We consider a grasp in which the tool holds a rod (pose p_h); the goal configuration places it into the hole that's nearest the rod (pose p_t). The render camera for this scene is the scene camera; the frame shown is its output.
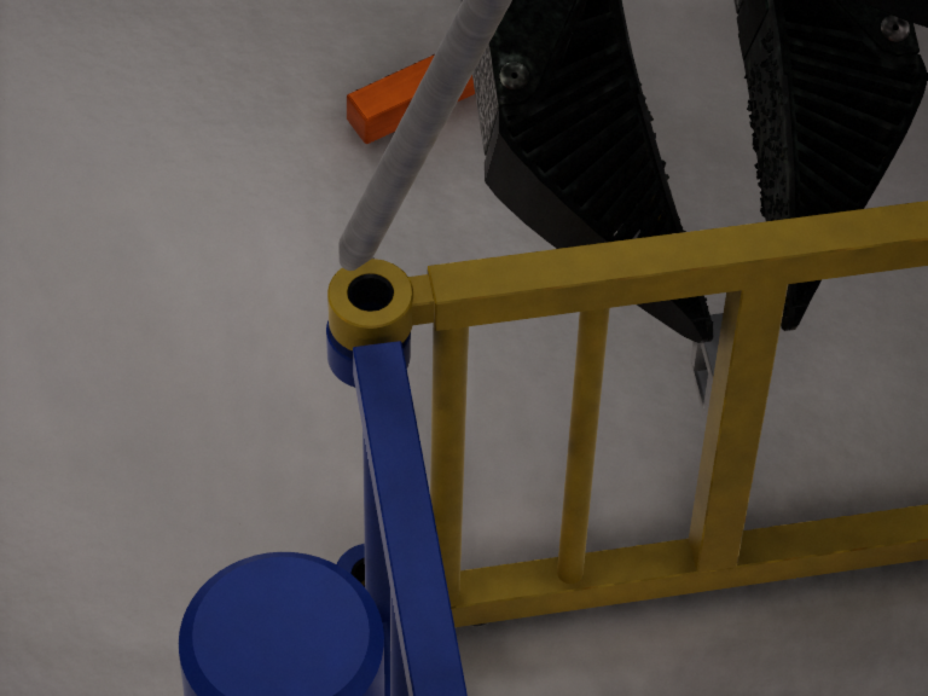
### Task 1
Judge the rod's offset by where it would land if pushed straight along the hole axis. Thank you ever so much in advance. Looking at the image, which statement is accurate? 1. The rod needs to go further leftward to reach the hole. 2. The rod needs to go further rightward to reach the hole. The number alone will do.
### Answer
2

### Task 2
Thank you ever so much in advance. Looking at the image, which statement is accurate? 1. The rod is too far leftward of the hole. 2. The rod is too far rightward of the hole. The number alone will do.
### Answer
1

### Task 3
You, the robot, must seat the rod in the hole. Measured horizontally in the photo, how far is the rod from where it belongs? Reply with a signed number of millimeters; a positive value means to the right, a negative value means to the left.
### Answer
-3 mm

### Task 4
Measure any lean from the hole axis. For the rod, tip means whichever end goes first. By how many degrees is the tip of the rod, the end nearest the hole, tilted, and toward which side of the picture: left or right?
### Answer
15° to the left

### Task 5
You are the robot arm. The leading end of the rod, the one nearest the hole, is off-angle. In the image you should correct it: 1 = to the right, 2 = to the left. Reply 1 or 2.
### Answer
1

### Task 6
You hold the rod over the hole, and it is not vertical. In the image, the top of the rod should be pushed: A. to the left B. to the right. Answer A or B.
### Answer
A

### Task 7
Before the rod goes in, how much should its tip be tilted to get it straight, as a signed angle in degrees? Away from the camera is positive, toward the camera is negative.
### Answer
-7°

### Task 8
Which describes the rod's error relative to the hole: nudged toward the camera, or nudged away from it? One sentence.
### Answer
It's nudged toward the camera.

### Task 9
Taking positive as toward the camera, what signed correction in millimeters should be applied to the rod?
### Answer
-2 mm

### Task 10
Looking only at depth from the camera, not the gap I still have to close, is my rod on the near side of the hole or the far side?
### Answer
It's on the near side.
